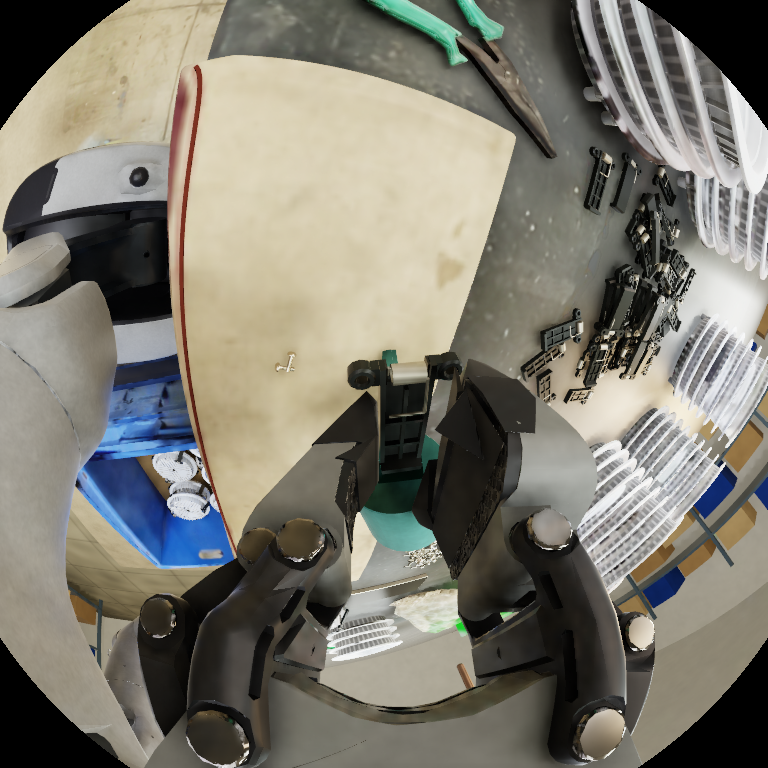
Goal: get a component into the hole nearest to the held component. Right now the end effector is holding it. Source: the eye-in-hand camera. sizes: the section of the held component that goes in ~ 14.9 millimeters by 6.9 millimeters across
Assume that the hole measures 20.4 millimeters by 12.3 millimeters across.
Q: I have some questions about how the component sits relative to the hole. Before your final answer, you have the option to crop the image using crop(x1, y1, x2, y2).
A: crop(320, 310, 490, 480)
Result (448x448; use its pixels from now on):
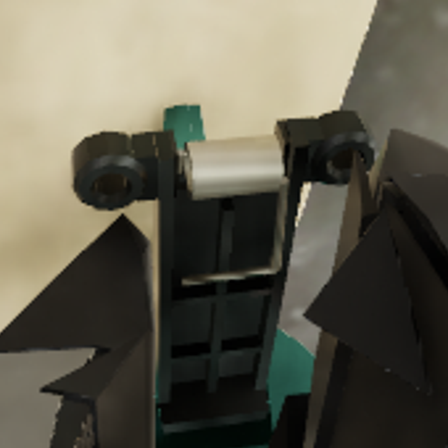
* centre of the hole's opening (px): [199, 416]
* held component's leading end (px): [210, 405]
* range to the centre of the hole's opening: 12.2 cm
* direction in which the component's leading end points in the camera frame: [-0.01, 0.70, 0.71]
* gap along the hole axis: 3.7 mm
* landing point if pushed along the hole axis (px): [213, 419]

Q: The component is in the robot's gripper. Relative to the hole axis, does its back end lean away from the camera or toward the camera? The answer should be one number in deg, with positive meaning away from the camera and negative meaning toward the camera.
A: -6.3

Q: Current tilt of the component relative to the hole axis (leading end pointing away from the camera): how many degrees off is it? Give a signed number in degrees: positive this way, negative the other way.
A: 6.3

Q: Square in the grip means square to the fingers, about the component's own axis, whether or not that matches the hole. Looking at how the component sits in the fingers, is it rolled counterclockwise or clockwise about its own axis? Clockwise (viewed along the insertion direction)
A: counterclockwise

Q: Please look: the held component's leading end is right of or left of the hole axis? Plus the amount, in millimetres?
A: right, 1.8 mm

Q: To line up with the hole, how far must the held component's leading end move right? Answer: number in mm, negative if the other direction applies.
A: -1.8

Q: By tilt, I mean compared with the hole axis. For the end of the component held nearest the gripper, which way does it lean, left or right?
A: right

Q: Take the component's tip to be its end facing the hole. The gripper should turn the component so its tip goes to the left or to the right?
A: So the tip goes to the right.

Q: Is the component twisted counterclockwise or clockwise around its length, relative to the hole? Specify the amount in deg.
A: counterclockwise, 7.4 deg

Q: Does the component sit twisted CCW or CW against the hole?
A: It sits twisted 7.4° CCW.

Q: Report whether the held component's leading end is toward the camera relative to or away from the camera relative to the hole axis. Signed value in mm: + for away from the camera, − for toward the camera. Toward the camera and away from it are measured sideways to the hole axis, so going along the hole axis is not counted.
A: -1.1
